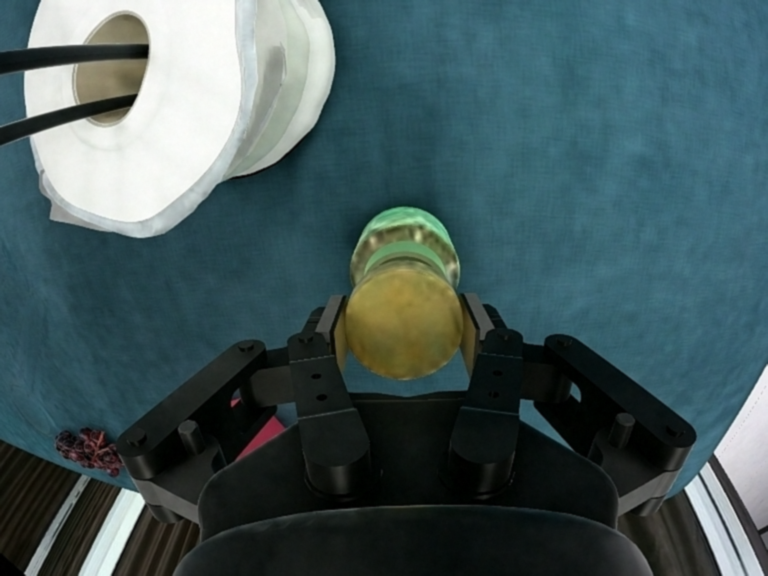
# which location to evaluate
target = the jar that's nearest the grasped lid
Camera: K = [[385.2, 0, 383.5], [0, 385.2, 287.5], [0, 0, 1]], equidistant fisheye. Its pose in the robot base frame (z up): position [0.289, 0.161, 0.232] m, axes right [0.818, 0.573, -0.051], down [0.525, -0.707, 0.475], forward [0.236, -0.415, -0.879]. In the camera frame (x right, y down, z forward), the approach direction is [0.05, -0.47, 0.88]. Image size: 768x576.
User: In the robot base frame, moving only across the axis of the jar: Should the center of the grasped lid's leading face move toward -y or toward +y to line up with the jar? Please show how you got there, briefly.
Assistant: Move to the right ≈ 0.4 mm, along [0.81, 0.59, 0.00]
Move further from the camera ≈ 3.5 mm, along [0.59, -0.81, 0.00]
y: 0.4 × 0.59 + 3.5 × -0.81 = -2.6 mm
So: -y

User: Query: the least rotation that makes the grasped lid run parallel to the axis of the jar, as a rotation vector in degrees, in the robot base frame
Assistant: [9, 5, 0]

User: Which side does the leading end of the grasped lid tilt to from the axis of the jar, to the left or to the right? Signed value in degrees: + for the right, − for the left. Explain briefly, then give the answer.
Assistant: Leading end at (403, 314)
10 mm back along its center line: (403, 323)
If it were straight, that would be at (403, 327)
The difference has a component of 0.4 px to the right
At about 2.51 px/mm, that's 0.4 / 2.51 = 0.2 mm
Its rear end leans asin(0.2 / 10) = 1° that way, so its leading end points to the left
So: -1

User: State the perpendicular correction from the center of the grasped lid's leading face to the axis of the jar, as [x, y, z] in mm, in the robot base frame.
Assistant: [2.4, -2.5, 0.0]

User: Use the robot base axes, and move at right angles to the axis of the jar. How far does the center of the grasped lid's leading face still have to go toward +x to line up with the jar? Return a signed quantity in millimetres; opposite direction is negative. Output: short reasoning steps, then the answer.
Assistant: Move to the right ≈ 0.4 mm, along [0.81, 0.59, 0.00]
Move further from the camera ≈ 3.5 mm, along [0.59, -0.81, 0.00]
x: 0.4 × 0.81 + 3.5 × 0.59 = 2.4 mm
So: +2.4

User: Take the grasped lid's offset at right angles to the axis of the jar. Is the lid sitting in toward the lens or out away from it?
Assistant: in

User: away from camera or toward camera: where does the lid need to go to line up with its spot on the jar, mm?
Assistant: away from camera, 3.5 mm

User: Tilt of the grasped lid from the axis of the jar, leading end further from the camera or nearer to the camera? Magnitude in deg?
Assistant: further, 10°

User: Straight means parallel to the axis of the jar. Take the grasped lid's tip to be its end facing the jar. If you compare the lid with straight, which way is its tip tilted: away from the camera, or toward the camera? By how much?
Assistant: Away from the camera, 10 degrees

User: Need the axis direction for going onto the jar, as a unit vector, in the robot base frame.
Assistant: [0.00, 0.00, -1.00]

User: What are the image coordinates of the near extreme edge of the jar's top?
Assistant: (405, 251)

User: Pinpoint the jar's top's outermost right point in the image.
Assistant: (448, 291)

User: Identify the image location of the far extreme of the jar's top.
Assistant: (404, 327)

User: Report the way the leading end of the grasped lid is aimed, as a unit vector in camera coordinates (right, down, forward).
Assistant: [0.04, -0.31, 0.95]

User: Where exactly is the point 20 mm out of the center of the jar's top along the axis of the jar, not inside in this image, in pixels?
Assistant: (404, 313)

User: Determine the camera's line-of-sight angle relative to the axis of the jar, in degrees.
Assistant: 29°

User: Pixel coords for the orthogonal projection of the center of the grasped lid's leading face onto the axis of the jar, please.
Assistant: (404, 321)
